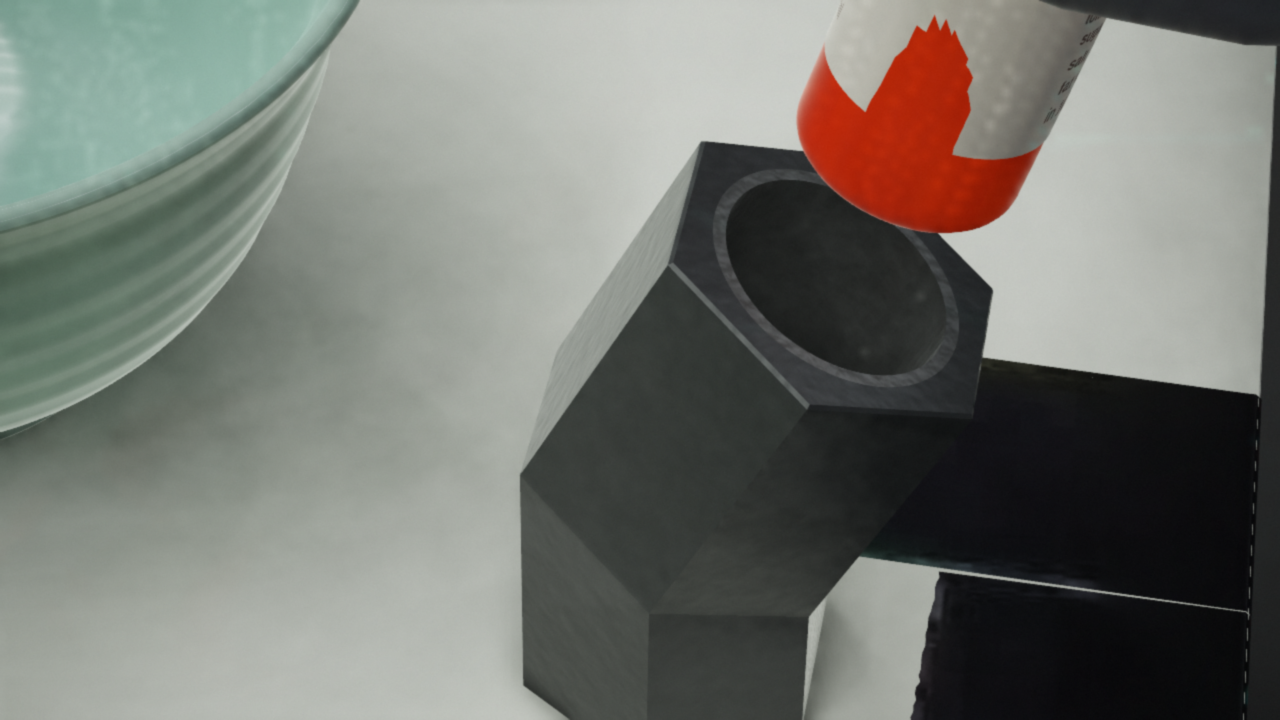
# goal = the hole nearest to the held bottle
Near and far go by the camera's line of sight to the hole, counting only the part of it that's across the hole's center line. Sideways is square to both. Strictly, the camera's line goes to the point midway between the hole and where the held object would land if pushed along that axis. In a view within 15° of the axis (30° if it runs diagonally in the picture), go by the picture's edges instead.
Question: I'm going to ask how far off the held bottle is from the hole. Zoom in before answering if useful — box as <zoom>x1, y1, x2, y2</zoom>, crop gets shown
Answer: <zoom>460, 0, 1080, 620</zoom>
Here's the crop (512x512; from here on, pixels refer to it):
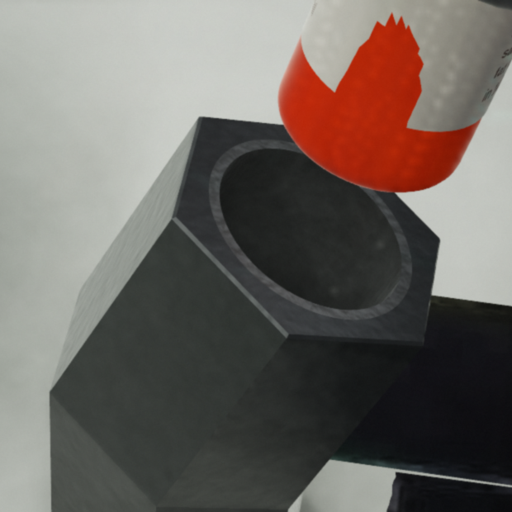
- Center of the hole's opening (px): [311, 227]
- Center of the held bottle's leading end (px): [362, 137]
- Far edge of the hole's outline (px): [348, 177]
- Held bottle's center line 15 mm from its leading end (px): [395, 66]
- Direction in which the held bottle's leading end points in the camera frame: [-0.30, 0.73, 0.61]
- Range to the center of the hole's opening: 50.9 cm
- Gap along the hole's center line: 0.0272 m
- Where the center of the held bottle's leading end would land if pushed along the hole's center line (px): [284, 242]
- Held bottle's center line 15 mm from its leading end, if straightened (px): [408, 76]
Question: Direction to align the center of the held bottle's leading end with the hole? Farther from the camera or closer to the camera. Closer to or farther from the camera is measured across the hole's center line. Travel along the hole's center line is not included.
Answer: Farther
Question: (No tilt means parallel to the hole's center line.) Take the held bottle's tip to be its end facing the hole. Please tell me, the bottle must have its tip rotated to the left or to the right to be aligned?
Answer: To the left.
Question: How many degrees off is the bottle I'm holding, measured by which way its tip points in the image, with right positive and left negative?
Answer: 10°
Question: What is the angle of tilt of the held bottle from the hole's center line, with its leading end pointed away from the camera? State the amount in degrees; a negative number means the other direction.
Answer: -2
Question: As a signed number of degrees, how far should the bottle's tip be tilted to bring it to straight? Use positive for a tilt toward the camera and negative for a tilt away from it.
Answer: -2°
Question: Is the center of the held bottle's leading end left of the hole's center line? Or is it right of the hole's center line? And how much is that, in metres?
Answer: 0.0022 m left
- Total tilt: 10°
